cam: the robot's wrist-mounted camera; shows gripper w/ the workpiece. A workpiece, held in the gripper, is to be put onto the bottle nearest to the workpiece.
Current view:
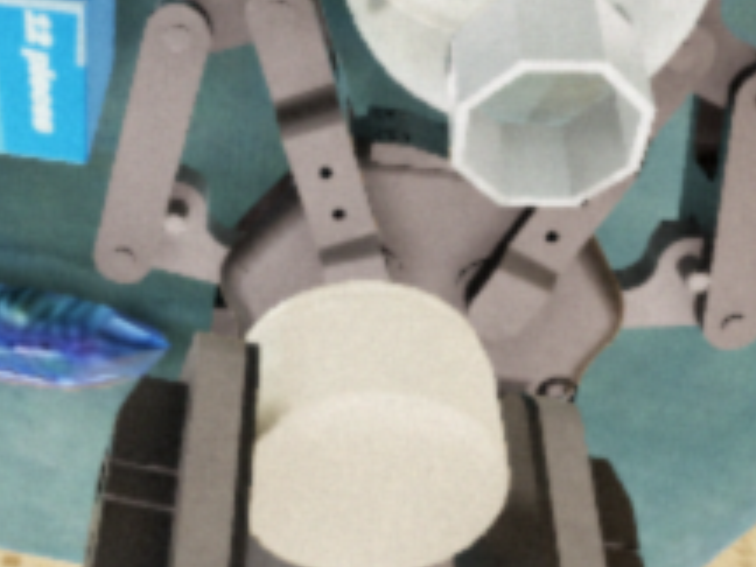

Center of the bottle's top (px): [549, 138]
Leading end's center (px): [357, 375]
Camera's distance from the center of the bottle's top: 15.1 cm
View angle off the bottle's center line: 42°
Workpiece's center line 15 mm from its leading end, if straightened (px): [355, 482]
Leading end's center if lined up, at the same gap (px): [572, 314]
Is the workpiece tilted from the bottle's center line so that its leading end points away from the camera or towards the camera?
Away
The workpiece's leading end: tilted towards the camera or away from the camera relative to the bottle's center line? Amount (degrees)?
Away, 9°
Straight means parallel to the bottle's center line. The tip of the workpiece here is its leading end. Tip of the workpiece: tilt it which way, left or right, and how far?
6° to the right
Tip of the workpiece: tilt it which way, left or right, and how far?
6° to the right
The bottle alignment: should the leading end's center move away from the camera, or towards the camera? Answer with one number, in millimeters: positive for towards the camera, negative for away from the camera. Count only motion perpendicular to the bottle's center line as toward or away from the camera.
9.8
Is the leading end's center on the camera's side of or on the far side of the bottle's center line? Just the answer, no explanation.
Far side
